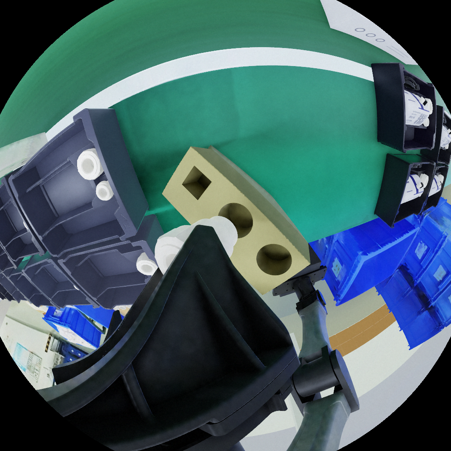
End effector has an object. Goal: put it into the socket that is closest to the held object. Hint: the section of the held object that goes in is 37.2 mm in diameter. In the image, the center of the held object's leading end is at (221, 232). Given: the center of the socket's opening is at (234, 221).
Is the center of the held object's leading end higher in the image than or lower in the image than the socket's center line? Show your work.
Leading end at (221, 232), socket at (234, 221)
Gap along the axis ≈ 38.6 mm
Pushed straight in, it lands at (236, 219)
Its miss has a component of 1.7 px toward the top of the picture
Scale that way ≈ 0.92 px/mm
Offset = 1.7 / 0.92 = 1.8 mm
Final answer: Higher
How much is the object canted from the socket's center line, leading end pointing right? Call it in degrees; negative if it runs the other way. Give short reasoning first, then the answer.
Leading end at (221, 232)
10 mm back along its center line: (215, 237)
If it were straight, that would be at (216, 237)
The difference has a component of 0.9 px left
At about 1.17 px/mm, that's 0.9 / 1.17 = 0.8 mm
Its tail end leans asin(0.8 / 10) = 5° that way, so its leading end points right
Final answer: 5
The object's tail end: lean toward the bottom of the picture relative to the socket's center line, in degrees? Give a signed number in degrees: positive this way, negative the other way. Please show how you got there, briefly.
Leading end at (221, 232)
10 mm back along its center line: (215, 237)
If it were straight, that would be at (216, 237)
The difference has a component of 0.9 px toward the bottom of the picture
At about 1.16 px/mm, that's 0.9 / 1.16 = 0.8 mm
Its tail end leans asin(0.8 / 10) = 5° that way, so its leading end points toward the top of the picture
Final answer: 5
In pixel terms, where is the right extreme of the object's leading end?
(238, 235)
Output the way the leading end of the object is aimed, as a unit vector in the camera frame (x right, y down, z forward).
[0.45, -0.37, 0.81]
